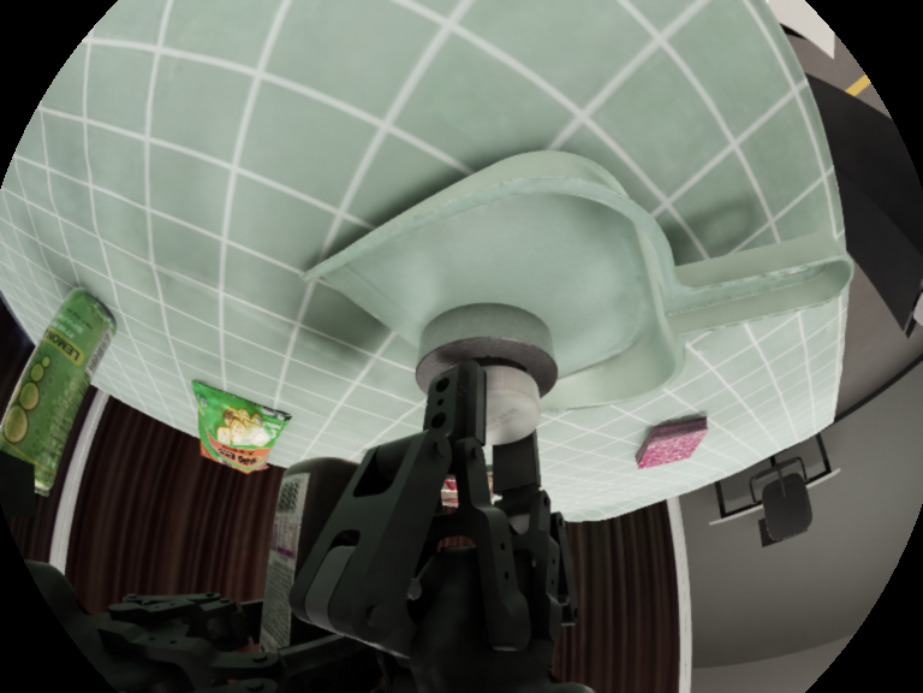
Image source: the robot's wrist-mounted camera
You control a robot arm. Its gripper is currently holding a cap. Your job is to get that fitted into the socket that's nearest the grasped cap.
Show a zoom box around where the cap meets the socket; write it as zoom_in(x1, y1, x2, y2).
zoom_in(370, 310, 580, 520)
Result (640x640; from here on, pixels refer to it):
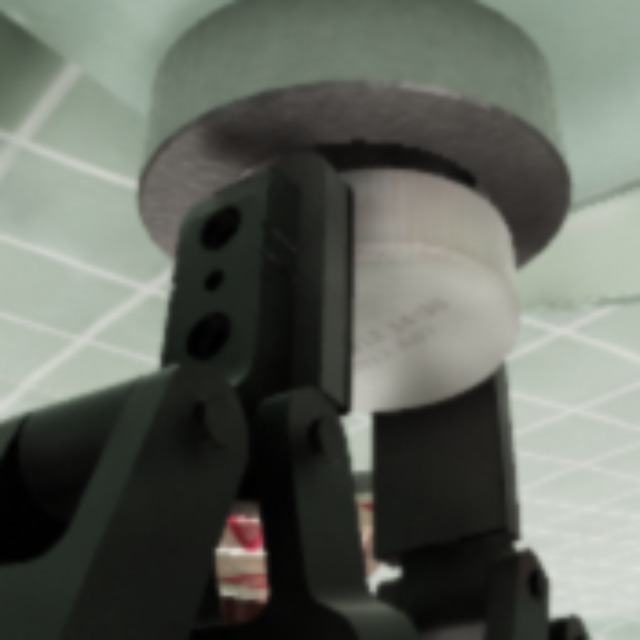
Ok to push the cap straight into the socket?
Not yet. Tilt the cap's back end 9° away from the camera, pivoting on its leading end. Shift the cap 3.5 mm left. Then guide it straight in.
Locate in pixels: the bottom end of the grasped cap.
(378, 258)
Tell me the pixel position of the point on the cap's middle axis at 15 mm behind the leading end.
(380, 340)
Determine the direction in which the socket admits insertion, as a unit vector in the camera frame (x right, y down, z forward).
[0.03, -0.80, 0.60]
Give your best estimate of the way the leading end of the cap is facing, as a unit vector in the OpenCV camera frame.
[0.04, -0.69, 0.72]
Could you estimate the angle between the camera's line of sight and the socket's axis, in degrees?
59°
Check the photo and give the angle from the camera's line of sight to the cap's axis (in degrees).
52°
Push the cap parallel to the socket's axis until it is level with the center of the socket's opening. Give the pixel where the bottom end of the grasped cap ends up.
(376, 218)
